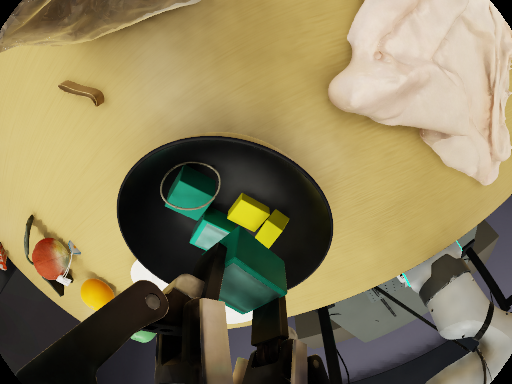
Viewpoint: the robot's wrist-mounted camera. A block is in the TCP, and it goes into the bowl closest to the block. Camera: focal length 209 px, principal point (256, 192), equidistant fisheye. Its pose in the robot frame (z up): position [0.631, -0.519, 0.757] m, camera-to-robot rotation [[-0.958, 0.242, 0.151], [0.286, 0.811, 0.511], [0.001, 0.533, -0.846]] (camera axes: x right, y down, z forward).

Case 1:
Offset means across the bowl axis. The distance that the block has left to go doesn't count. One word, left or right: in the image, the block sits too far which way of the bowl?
right

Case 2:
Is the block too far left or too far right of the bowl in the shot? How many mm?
Right, 16.8 mm

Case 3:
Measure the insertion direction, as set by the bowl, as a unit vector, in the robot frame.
[0.00, 0.00, -1.00]

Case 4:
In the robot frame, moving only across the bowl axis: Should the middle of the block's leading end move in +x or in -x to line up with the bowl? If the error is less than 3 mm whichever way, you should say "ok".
+x

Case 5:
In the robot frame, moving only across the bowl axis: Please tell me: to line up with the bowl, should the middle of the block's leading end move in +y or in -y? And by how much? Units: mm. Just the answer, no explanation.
5.9 mm +y

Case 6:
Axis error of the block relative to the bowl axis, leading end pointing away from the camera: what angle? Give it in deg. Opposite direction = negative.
5

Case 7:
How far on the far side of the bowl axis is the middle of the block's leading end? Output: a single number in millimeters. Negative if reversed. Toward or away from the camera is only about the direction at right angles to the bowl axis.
-14.7

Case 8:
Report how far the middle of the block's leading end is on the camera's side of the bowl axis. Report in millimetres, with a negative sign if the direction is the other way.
14.7

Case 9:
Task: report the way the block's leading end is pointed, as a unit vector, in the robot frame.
[0.00, 0.10, -0.99]

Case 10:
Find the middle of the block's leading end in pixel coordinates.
(242, 258)

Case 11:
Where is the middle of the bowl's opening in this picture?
(219, 248)

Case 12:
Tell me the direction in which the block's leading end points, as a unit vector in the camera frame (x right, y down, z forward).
[0.03, -0.45, 0.89]

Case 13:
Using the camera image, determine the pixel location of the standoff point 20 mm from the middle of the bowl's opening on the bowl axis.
(215, 270)

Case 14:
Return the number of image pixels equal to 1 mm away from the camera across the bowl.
0.9

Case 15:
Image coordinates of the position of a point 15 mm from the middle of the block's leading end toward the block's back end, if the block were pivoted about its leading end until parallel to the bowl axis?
(241, 277)

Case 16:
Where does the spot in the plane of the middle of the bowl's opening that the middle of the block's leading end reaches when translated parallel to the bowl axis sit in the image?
(244, 238)
